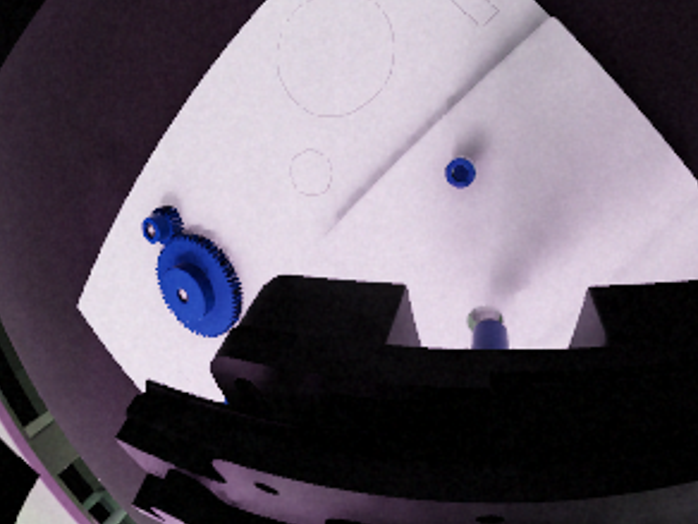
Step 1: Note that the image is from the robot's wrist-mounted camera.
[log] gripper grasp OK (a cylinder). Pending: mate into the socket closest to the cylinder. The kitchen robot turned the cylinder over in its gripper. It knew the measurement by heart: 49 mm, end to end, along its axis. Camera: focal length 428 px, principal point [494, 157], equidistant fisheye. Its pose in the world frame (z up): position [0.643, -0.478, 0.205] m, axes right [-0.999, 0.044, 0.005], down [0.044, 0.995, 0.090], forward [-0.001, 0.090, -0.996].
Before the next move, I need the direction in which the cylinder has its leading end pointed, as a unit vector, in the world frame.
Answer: [0.00, -0.01, -1.00]
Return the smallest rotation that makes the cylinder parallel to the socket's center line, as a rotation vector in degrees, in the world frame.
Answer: [0, 0, 0]
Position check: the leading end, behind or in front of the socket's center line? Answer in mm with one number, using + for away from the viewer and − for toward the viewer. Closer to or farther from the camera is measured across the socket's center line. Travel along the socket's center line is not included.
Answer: -3
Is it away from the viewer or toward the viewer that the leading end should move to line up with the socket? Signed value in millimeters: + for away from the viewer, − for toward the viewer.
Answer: 3
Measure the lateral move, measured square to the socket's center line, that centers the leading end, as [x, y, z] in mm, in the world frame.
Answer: [2.6, 2.9, 0.0]
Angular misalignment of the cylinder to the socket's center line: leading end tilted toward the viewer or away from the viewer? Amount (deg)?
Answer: 0 degrees
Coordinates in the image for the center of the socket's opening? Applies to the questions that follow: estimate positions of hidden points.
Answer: [485, 321]
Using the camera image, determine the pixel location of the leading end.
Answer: [490, 334]
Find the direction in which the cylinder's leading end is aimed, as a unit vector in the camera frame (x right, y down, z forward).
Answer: [-0.01, -0.10, 1.00]
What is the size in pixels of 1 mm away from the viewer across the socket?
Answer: 1.8
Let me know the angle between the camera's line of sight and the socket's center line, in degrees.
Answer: 27
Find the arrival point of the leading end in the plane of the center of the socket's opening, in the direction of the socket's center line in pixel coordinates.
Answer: [490, 315]
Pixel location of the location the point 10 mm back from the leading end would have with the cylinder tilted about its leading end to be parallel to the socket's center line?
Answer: [490, 345]
